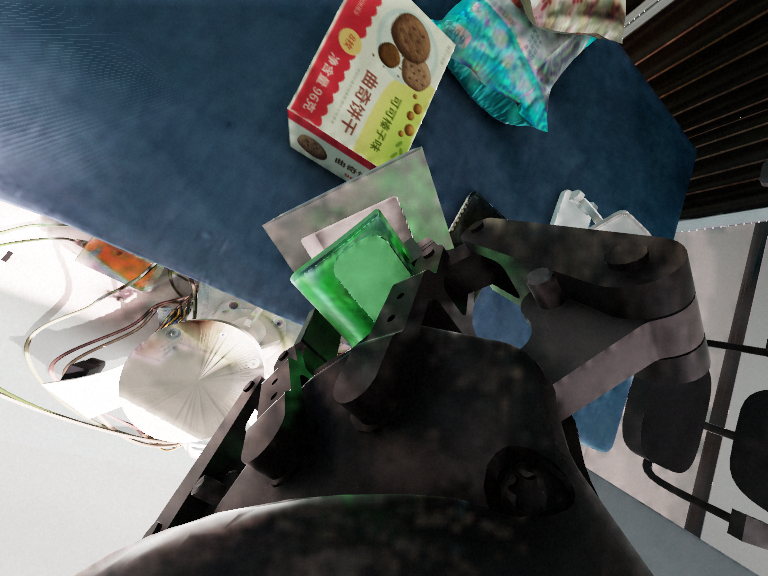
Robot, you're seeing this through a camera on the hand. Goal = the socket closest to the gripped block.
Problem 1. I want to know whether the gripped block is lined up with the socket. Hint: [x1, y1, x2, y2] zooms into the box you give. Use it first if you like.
[270, 110, 550, 390]
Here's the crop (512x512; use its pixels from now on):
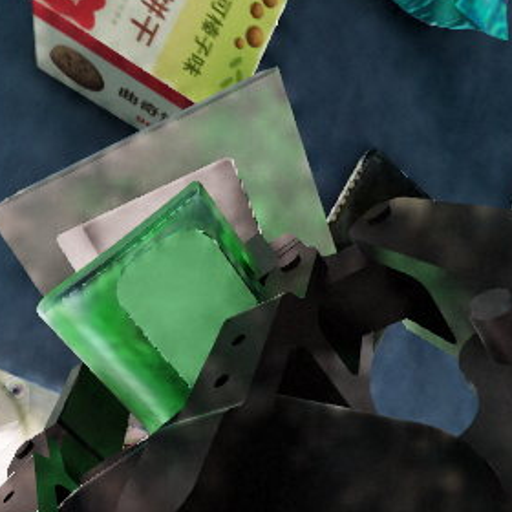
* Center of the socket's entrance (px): (185, 288)
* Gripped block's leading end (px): (183, 317)
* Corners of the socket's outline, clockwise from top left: (54, 237), (230, 154), (301, 333), (150, 391)
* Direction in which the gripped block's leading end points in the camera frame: [-0.01, -0.36, 0.93]
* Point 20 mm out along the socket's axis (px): (184, 312)
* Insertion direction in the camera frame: [-0.03, -0.46, 0.89]
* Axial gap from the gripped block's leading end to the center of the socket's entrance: 13 mm
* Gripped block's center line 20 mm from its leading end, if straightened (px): (182, 346)
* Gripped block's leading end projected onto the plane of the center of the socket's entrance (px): (184, 302)

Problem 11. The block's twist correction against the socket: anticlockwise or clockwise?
The twist correction is clockwise.

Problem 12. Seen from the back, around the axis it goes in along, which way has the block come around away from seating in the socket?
Counterclockwise

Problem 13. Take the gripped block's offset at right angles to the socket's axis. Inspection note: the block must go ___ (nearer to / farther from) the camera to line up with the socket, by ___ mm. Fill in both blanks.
Nearer to, 5 mm

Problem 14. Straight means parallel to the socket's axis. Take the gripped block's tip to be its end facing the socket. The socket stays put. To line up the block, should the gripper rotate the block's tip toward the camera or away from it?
Rotate the tip 7° toward the camera.
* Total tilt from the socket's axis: 7°
